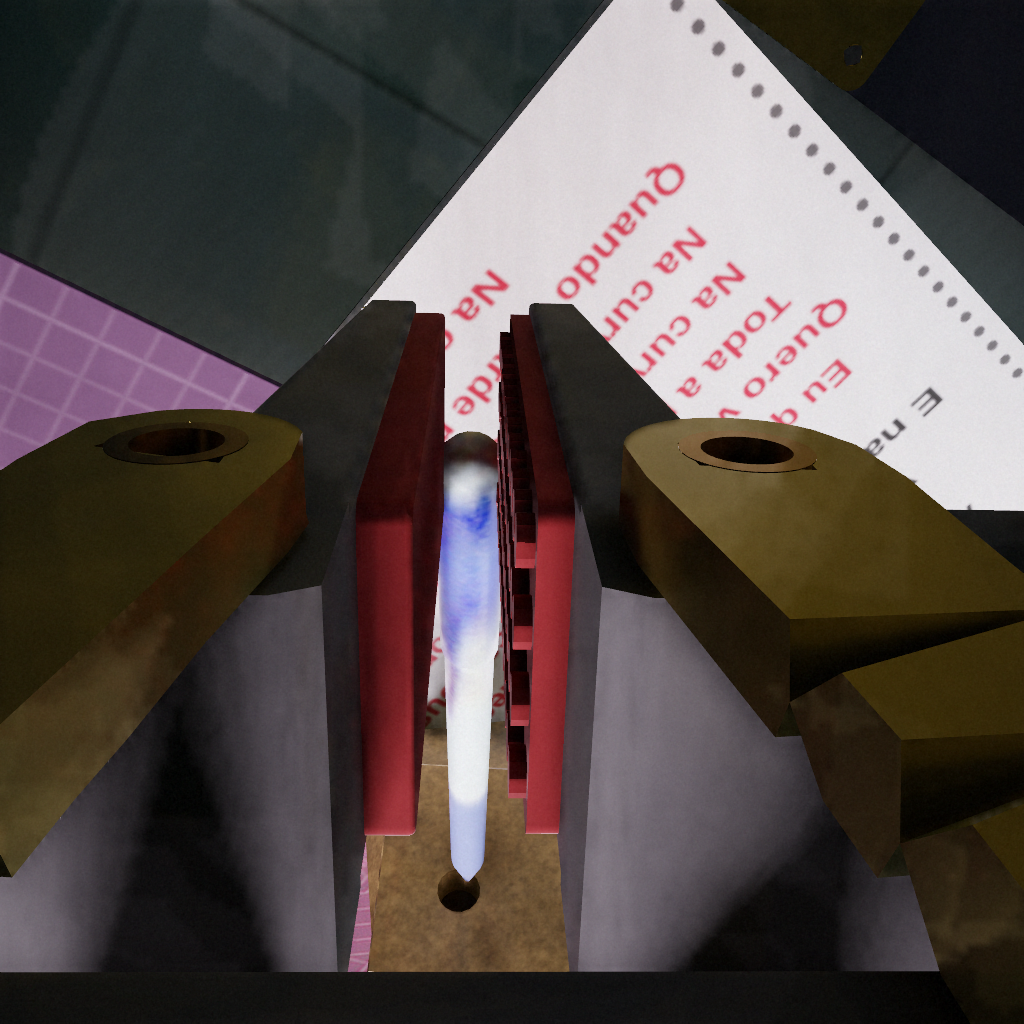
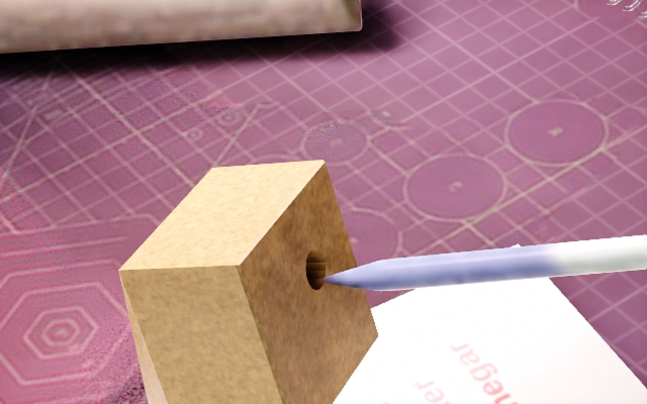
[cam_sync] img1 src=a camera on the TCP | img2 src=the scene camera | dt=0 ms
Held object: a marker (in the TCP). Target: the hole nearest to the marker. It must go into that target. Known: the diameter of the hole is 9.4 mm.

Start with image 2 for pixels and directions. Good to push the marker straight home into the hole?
Not yet. Tilt the marker's rear end 3 deg down in the image, pivoting on its leading end. Move the marker 2.6 mm up in the image. Then guide it straight in.
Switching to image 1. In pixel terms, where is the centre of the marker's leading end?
(467, 877)
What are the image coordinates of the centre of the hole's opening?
(458, 890)
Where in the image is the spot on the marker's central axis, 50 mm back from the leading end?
(468, 797)
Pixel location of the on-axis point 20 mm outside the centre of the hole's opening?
(458, 857)
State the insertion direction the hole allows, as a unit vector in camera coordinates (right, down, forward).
[-0.04, 0.62, 0.78]
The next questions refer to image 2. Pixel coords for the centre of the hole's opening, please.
(315, 269)
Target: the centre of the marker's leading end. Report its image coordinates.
(325, 280)
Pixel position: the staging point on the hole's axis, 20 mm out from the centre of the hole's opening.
(395, 266)
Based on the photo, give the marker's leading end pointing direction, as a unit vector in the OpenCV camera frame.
[-0.86, 0.10, 0.50]
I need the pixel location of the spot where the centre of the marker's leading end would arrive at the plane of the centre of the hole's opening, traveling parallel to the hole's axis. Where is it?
(315, 281)
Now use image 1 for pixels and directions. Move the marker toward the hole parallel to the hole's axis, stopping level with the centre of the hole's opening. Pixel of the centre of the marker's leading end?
(467, 881)
